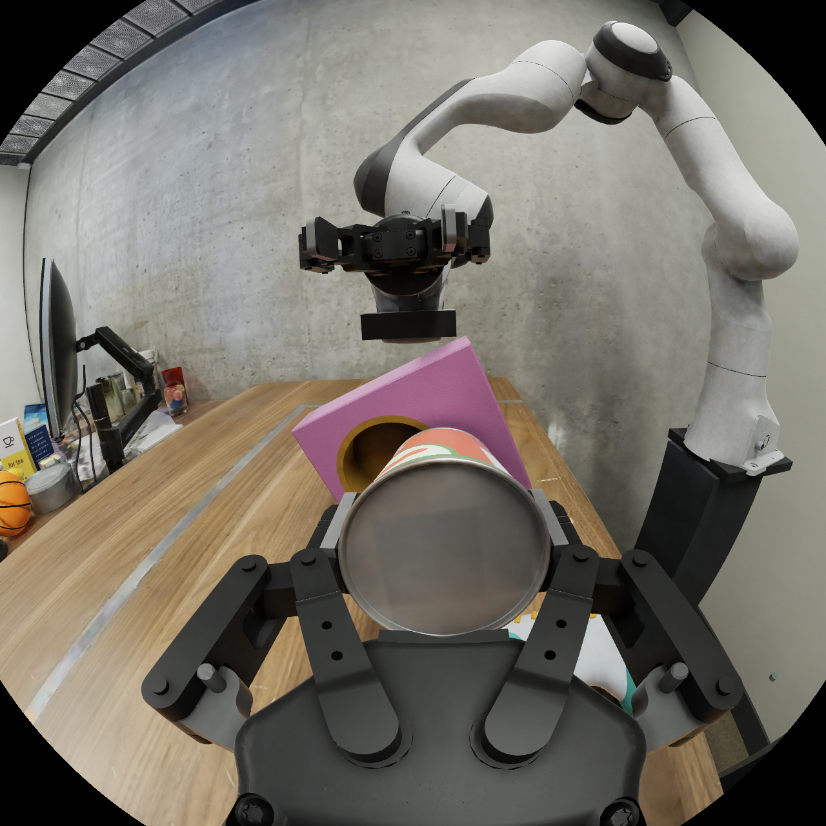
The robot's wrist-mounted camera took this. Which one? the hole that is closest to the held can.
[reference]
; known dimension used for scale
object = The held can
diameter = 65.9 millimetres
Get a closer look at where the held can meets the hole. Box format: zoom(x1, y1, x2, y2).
zoom(240, 300, 610, 670)
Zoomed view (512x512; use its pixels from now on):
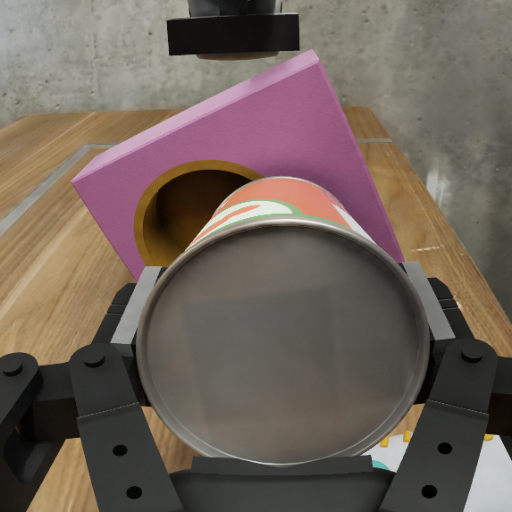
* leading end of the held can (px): (280,253)
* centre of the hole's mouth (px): (213,237)
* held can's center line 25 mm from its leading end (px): (281,269)
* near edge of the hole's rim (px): (218,169)
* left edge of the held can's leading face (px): (204,244)
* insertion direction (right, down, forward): [0.07, -0.34, 0.94]
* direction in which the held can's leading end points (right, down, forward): [0.08, -0.04, 1.00]
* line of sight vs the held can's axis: 14°
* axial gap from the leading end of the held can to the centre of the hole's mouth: 14 mm
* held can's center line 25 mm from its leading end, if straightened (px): (281,287)
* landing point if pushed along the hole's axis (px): (280,236)
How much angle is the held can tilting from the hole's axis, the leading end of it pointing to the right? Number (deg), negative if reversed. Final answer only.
2
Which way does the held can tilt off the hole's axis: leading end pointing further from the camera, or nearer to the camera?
further
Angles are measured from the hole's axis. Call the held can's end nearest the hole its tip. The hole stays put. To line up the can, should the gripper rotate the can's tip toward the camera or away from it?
Rotate the tip 17° toward the camera.
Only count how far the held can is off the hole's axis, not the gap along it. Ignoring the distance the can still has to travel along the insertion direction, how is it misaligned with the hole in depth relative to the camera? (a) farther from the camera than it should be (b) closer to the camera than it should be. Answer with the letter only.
b
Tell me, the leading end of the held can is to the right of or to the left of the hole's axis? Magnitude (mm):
30 mm right
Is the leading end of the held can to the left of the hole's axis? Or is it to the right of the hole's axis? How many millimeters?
30 mm right
